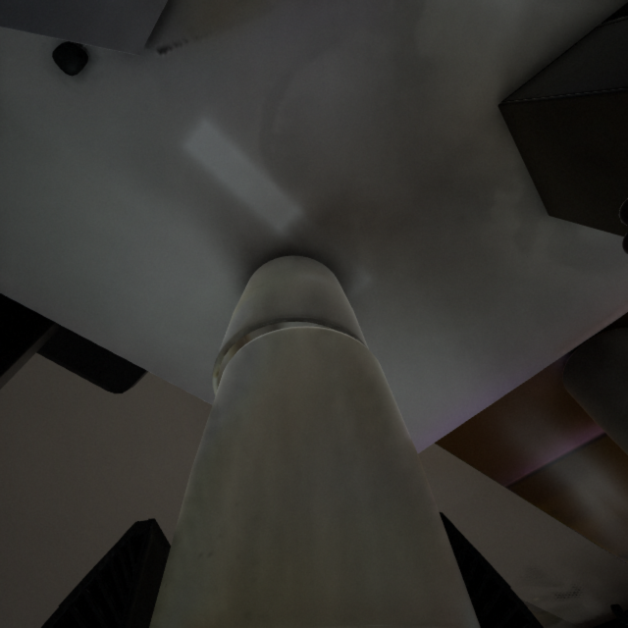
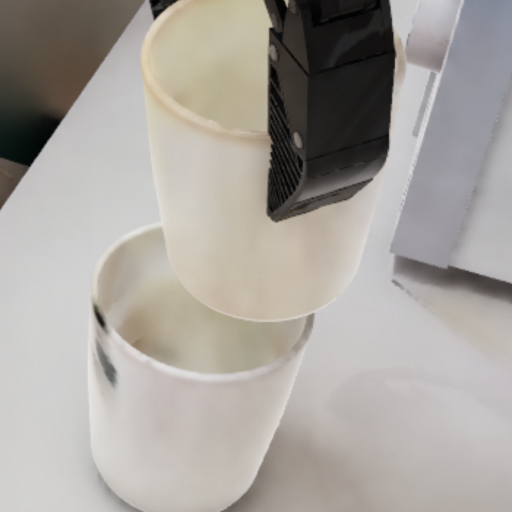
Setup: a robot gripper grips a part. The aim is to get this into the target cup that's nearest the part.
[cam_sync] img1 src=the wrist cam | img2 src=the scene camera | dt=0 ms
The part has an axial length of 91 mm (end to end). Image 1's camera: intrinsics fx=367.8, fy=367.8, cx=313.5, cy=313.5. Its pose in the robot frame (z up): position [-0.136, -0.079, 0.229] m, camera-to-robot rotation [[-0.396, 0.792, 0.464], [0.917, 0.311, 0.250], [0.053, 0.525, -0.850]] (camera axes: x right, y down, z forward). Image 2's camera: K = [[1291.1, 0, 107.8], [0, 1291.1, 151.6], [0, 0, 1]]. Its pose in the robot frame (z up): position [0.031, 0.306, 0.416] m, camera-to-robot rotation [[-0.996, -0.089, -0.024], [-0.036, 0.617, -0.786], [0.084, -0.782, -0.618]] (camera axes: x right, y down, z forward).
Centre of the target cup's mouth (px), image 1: (295, 386)
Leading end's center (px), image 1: (302, 380)
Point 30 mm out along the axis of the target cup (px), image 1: (295, 434)
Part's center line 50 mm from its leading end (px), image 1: (308, 498)
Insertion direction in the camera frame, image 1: [-0.05, -0.52, 0.85]
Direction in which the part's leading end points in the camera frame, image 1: [-0.06, -0.64, 0.77]
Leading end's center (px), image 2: (262, 254)
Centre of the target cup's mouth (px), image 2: (202, 293)
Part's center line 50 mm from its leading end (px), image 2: (267, 149)
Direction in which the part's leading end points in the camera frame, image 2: [0.05, 0.75, 0.66]
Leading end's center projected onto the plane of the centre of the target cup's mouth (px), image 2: (255, 289)
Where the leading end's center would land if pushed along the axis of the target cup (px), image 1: (301, 355)

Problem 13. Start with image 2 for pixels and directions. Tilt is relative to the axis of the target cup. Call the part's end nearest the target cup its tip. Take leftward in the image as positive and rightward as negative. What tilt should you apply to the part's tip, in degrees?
7°

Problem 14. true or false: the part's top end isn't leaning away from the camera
true

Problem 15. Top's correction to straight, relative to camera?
5° away from the camera.

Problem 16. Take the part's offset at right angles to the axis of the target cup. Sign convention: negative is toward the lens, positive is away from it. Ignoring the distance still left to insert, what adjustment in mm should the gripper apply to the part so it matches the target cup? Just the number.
-7.5

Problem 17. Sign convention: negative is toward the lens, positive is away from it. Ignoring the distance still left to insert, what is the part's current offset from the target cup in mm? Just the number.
7.5
